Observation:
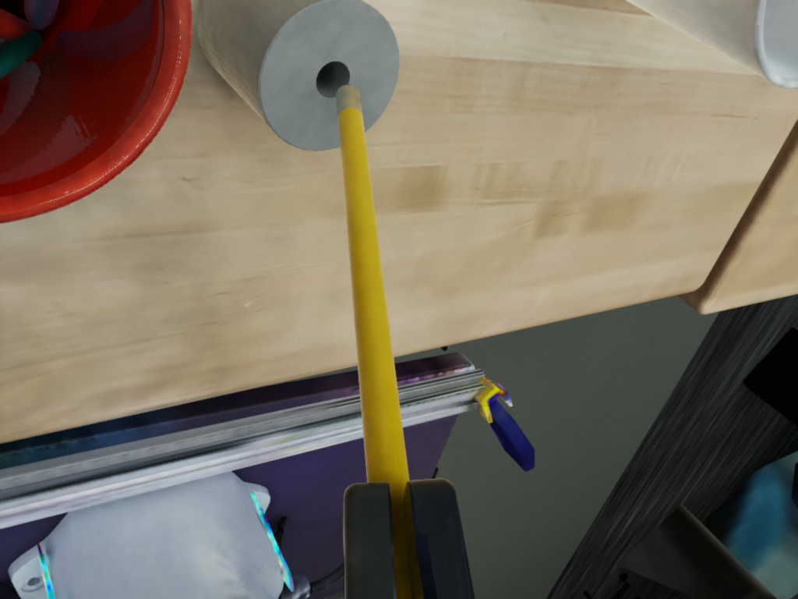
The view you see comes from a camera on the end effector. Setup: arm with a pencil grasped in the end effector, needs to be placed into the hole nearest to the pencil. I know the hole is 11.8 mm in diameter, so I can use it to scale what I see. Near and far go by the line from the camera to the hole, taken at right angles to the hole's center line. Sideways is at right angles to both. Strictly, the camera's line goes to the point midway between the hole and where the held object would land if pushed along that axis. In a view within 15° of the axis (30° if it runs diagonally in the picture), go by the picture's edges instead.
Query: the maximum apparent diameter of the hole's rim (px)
38 px

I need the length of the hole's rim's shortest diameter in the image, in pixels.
31 px

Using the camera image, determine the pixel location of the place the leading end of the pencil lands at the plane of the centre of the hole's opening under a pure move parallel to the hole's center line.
(327, 75)

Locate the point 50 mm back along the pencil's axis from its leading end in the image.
(358, 193)

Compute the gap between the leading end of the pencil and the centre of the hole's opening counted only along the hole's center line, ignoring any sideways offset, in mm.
13.2 mm

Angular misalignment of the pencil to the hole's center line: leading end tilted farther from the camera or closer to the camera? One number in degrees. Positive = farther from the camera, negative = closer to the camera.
15.8

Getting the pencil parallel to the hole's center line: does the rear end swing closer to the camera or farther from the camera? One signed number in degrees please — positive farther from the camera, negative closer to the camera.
15.8

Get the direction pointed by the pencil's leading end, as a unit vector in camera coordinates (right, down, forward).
[-0.10, -0.70, 0.70]

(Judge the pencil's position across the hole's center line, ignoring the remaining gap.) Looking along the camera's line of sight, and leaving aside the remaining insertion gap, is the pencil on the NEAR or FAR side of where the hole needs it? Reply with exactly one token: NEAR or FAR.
NEAR

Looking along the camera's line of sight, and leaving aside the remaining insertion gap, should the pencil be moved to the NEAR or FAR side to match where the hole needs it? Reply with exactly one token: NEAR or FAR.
FAR

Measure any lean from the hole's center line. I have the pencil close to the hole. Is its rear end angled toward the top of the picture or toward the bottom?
Bottom

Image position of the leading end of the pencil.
(347, 92)

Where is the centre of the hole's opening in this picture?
(333, 79)
